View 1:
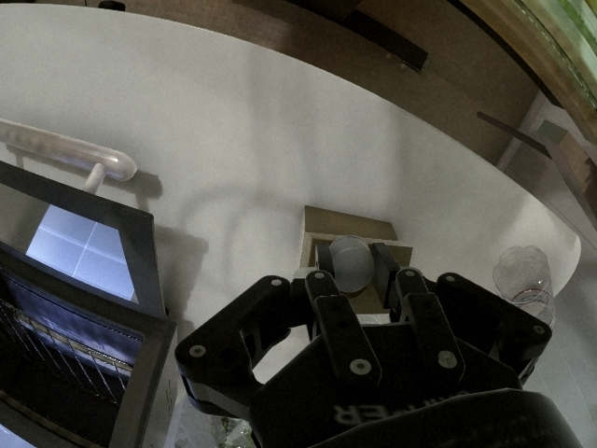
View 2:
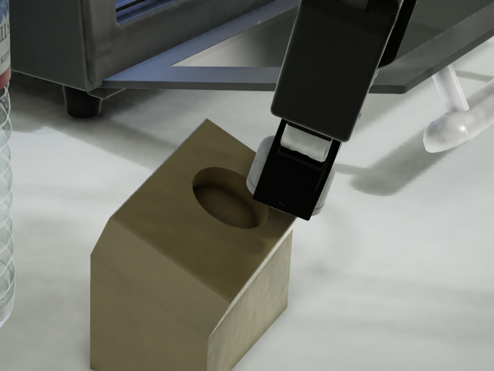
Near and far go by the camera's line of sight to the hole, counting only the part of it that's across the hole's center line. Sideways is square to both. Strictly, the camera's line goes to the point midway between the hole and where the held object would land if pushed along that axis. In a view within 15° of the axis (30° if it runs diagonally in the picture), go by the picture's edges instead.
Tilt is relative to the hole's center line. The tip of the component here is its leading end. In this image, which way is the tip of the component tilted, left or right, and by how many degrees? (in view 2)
Right, 10 degrees
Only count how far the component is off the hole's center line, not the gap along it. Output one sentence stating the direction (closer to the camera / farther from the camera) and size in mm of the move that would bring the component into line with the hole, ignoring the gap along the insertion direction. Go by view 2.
Move it 7.0 mm closer to the camera.
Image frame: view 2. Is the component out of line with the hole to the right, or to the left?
right
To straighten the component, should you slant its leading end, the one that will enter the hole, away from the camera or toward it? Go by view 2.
away
